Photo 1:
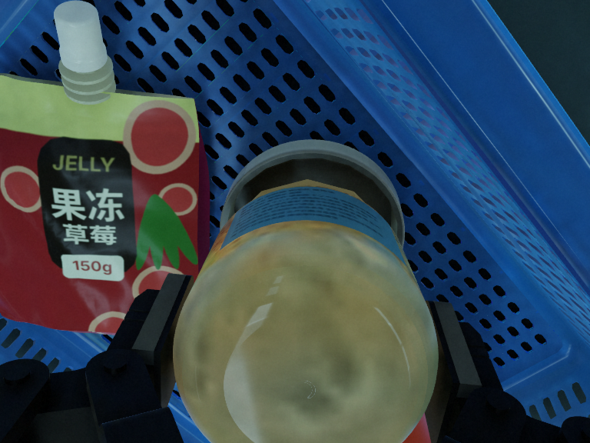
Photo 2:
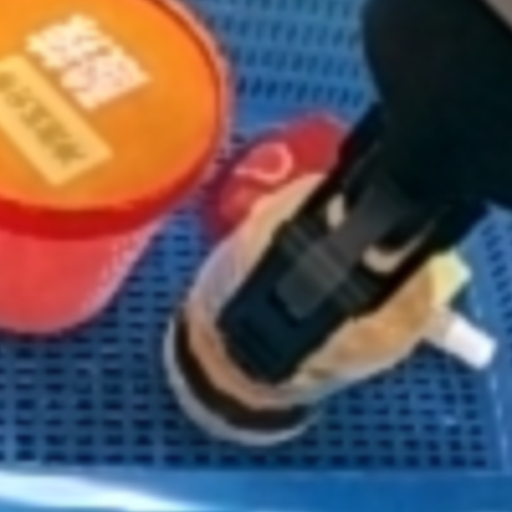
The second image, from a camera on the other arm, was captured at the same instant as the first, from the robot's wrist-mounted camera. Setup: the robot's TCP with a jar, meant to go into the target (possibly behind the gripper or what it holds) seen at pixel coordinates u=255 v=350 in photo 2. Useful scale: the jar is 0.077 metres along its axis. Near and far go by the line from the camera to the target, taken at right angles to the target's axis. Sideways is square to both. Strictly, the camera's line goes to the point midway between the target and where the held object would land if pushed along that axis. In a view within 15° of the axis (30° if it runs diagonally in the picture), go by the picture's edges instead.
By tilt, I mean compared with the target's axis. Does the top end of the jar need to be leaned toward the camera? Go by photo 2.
No
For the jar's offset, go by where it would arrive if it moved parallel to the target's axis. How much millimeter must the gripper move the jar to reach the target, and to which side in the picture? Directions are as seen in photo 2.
3 mm to the right
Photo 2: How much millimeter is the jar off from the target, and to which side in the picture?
3 mm to the left
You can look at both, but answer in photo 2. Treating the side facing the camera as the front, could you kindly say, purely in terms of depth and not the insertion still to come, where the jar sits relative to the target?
Behind it
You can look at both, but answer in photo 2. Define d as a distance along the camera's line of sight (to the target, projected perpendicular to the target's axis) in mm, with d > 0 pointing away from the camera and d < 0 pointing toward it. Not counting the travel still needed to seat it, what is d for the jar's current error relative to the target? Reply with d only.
1
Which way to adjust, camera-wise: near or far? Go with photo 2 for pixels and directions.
Near.
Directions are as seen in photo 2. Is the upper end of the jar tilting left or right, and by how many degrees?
Right, 11 degrees
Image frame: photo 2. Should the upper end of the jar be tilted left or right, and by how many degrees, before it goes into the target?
Left, 11 degrees
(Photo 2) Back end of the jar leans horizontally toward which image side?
Right
